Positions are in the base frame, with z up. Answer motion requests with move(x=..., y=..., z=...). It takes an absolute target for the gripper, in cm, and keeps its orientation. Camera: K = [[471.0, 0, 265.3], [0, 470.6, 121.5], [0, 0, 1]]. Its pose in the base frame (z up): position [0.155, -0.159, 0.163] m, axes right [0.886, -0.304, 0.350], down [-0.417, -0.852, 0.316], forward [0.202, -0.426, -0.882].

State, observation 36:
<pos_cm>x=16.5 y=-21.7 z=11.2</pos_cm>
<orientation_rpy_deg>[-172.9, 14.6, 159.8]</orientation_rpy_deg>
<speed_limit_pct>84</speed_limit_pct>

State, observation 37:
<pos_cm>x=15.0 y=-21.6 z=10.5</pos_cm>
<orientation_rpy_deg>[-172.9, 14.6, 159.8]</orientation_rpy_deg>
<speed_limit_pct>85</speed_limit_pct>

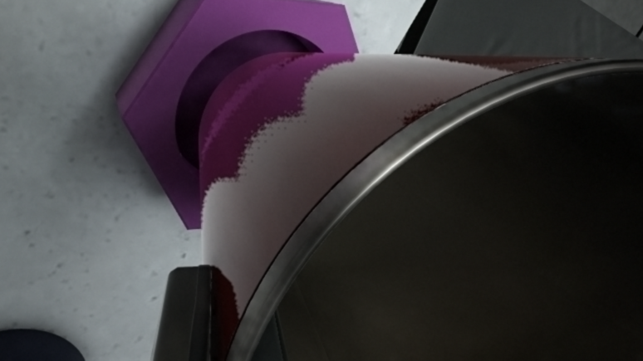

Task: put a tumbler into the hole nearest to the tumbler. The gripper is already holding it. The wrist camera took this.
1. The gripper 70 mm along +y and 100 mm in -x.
move(x=5.0, y=-14.6, z=10.5)

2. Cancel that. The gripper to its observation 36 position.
move(x=16.5, y=-21.7, z=11.2)

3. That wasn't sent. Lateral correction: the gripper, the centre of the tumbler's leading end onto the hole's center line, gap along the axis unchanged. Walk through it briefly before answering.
Now at x=15.0 y=-21.6 z=10.5
Move by x=-0.3 y=0.7 z=0.0
x: 15.0 - 0.3 = 14.7
y: -21.6 + 0.7 = -20.9
z: 10.5 + 0.0 = 10.5
Answer: move(x=14.7, y=-20.9, z=10.5)

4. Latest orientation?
[-172.9, 14.6, 159.8]
